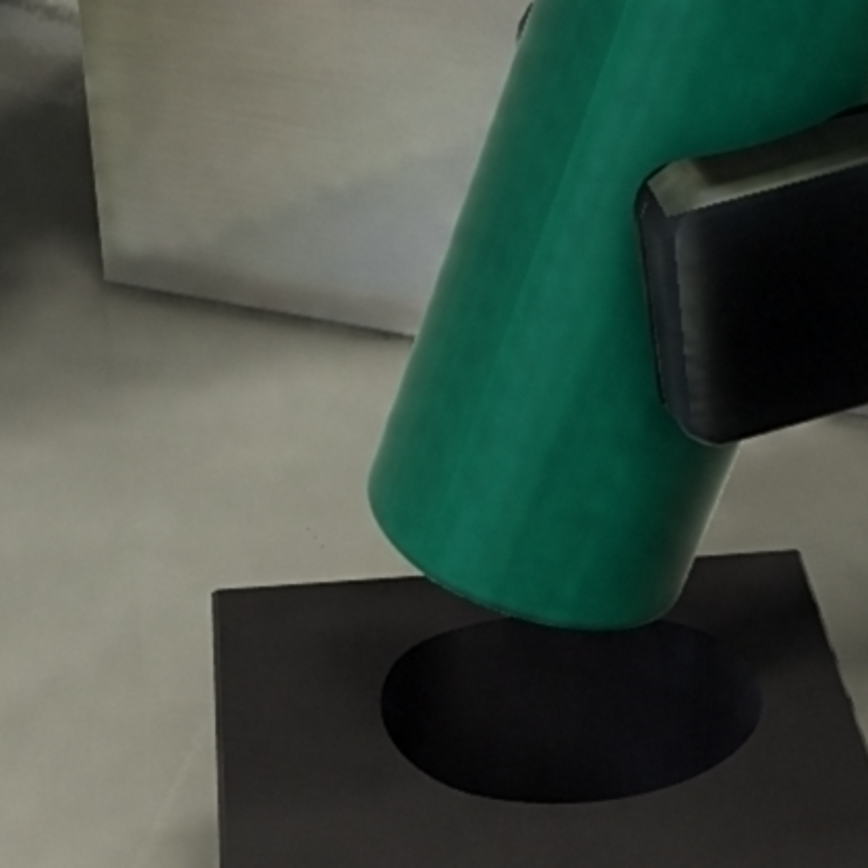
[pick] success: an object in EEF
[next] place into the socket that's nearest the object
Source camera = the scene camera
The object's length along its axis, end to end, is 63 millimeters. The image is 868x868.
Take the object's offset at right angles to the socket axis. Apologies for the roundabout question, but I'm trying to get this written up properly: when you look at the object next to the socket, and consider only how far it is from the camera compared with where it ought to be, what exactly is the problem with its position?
It's too close to the camera
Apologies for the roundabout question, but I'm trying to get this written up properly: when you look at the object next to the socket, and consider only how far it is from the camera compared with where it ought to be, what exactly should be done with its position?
Move it farther from the camera
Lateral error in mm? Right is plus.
-3.8 mm
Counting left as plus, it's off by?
3.8 mm
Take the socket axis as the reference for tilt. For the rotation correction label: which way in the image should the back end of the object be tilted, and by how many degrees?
Left, 20°
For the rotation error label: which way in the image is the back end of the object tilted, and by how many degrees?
Right, 20°
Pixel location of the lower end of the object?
(518, 542)
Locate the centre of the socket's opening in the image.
(567, 701)
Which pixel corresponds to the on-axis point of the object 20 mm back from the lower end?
(601, 323)
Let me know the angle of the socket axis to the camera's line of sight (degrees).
60
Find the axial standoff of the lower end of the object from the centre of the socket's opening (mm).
15.8
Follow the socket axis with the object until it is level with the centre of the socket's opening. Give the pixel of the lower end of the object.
(522, 711)
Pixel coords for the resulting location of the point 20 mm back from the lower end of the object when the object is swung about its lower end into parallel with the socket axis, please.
(512, 312)
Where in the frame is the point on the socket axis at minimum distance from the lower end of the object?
(564, 532)
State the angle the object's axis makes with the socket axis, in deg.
20
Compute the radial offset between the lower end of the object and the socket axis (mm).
4.1
